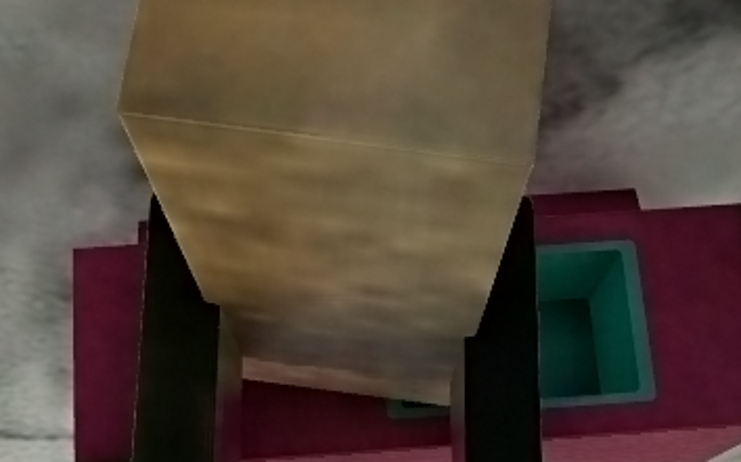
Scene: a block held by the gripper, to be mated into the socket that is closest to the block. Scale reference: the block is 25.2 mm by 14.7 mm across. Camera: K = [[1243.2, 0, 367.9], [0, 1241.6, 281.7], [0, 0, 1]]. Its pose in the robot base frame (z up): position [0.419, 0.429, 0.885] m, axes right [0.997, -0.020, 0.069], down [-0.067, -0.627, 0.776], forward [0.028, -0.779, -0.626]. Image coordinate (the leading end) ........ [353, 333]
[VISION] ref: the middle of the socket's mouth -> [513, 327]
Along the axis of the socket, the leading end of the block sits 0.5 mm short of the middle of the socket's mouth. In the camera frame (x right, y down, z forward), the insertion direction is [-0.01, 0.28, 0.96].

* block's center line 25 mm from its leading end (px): [351, 271]
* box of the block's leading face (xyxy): [238, 261, 466, 407]
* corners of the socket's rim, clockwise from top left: [390, 265], [621, 249], [640, 391], [401, 408]
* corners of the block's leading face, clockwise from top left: [258, 261], [466, 288], [452, 407], [238, 379]
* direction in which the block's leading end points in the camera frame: [0.00, 0.29, 0.96]
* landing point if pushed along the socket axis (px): [353, 334]
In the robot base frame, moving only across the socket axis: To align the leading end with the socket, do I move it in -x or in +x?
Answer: +x
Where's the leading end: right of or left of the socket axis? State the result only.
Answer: left
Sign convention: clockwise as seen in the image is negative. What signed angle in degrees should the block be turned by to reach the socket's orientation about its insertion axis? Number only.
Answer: 12
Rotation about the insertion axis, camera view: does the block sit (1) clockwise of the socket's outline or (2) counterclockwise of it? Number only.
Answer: 1
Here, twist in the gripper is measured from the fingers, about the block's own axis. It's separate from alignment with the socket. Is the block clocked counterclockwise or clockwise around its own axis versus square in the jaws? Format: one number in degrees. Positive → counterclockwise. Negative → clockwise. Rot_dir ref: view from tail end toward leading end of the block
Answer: -8
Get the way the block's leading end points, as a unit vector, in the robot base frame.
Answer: [0.01, -0.93, -0.38]
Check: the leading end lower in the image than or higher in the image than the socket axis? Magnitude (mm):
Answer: 0.9 mm lower
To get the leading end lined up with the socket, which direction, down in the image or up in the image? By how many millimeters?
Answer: 0.9 mm up
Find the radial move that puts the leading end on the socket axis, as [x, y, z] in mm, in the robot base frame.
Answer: [19.1, -0.2, 0.5]
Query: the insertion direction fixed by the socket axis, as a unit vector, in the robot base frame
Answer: [0.00, -0.92, -0.39]
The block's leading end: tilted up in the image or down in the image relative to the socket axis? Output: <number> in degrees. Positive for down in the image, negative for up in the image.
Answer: +1
